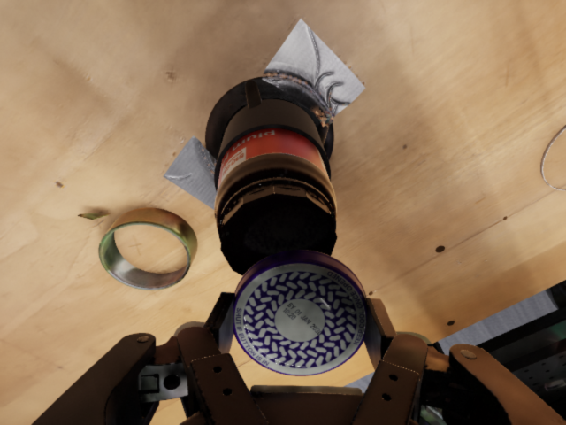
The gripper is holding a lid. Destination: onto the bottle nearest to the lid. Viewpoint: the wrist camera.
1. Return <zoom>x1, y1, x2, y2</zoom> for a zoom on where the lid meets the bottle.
<zoom>180, 100, 490, 410</zoom>
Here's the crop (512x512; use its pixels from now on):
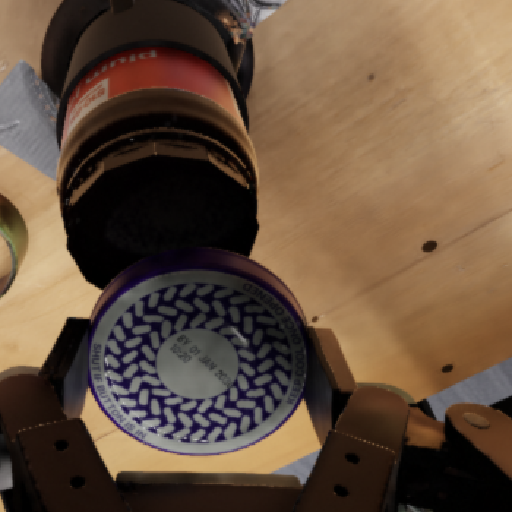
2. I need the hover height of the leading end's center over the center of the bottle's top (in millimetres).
23.8
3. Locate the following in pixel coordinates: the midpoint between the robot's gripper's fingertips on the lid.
(196, 343)
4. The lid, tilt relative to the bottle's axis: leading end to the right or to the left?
Right
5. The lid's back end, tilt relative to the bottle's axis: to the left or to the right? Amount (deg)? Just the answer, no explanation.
5° left
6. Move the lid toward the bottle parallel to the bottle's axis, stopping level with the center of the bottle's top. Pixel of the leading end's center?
(188, 291)
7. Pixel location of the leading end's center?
(197, 347)
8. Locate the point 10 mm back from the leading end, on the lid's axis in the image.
(197, 367)
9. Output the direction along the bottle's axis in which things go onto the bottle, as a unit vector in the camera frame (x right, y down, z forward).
[-0.08, -0.55, 0.83]
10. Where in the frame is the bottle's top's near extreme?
(151, 154)
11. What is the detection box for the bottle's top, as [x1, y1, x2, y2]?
[67, 155, 258, 305]
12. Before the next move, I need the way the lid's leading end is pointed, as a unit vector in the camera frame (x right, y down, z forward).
[0.04, -0.33, 0.94]
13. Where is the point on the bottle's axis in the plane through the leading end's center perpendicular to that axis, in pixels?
(169, 291)
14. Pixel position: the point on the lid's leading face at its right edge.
(309, 338)
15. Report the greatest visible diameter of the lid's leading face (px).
223
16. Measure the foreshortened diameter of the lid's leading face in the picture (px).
189
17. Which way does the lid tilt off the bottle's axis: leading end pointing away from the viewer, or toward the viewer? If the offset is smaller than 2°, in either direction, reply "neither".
Away
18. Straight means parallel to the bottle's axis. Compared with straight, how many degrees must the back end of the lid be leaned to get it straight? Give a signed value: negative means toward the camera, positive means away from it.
+15°
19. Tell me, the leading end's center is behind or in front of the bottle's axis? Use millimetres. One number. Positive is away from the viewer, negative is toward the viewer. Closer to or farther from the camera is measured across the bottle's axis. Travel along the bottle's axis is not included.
24.5
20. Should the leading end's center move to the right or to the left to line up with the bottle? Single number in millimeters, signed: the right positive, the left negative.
-5.9
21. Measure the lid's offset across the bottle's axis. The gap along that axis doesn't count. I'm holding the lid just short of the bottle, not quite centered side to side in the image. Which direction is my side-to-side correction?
Leftward.
